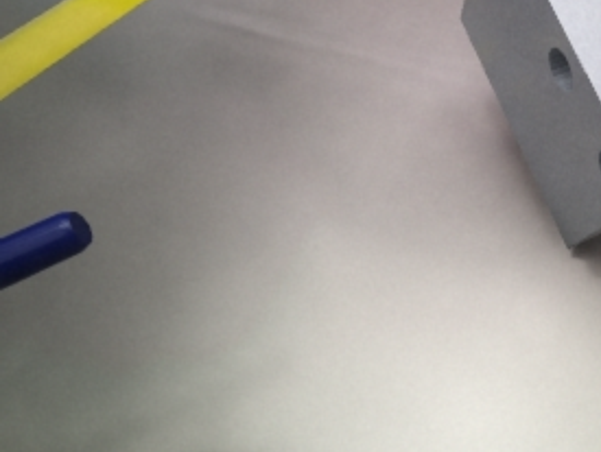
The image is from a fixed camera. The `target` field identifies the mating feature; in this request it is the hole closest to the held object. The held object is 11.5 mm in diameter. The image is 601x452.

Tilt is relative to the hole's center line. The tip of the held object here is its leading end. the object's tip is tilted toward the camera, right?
yes
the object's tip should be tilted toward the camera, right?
no
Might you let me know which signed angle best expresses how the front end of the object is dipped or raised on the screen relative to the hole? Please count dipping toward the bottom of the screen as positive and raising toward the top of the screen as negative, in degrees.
-6°
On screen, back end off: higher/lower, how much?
Lower, 6°
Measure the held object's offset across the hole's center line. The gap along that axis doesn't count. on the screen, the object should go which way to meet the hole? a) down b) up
a
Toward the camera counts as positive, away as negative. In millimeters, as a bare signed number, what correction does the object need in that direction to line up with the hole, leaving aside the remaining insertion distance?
7.0
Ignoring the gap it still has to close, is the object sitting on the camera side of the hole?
No
